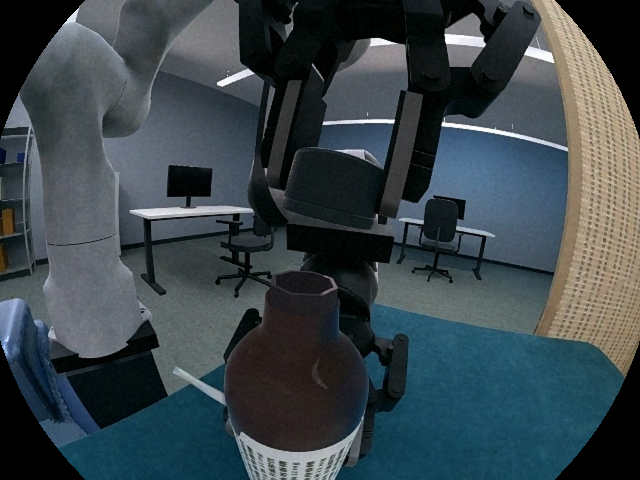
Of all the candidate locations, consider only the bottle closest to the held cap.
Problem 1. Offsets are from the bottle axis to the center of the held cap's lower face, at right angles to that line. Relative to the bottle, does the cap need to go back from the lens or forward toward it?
Back from the lens, 2.2 mm.

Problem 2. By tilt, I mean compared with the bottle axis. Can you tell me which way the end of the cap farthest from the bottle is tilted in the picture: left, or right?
Right

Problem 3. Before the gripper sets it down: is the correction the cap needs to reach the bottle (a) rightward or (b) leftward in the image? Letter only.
b

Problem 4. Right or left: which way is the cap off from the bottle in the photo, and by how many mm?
Right, 6.0 mm
